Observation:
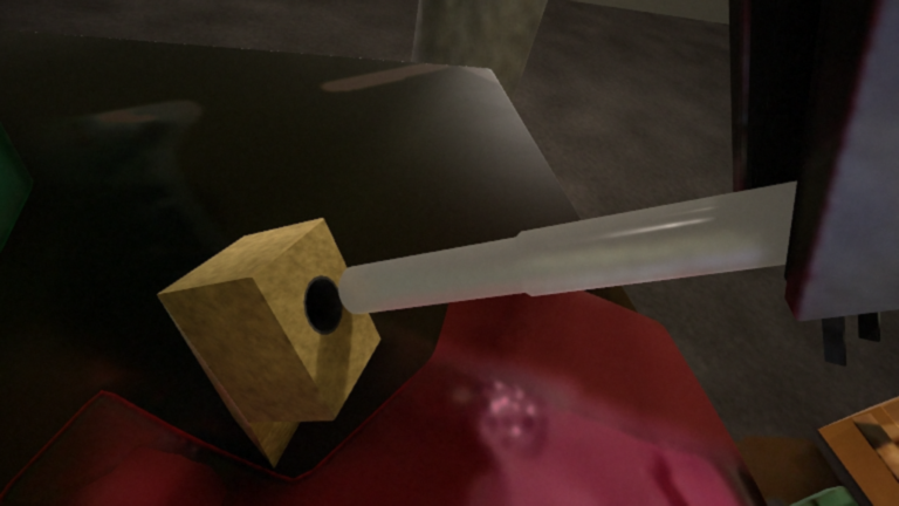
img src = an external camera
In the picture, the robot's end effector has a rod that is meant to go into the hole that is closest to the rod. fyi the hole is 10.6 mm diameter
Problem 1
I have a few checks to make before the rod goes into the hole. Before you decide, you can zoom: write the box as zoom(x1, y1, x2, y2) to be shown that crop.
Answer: zoom(180, 130, 460, 410)
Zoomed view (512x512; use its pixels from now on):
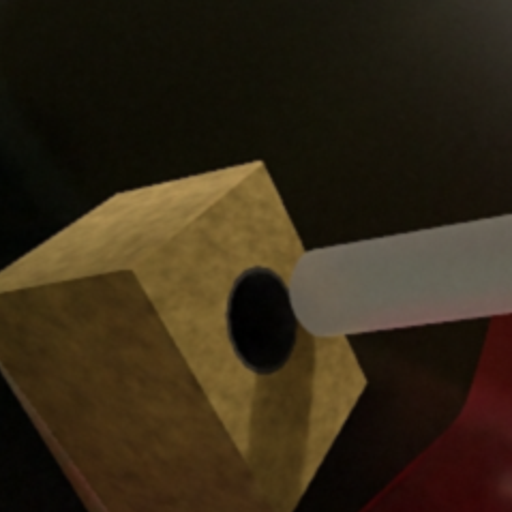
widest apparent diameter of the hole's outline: 99 px
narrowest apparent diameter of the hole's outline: 63 px
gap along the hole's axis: 2.3 mm
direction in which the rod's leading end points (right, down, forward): [-0.92, 0.16, 0.35]
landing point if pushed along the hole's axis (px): (294, 297)
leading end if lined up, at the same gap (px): (281, 317)
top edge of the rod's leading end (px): (305, 251)
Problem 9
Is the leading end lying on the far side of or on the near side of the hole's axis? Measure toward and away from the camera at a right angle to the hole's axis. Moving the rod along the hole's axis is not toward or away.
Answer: far side
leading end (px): (311, 294)
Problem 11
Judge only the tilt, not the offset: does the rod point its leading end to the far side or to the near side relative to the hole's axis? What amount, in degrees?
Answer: 0°
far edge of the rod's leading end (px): (335, 291)
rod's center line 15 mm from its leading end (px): (428, 276)
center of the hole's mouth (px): (263, 319)
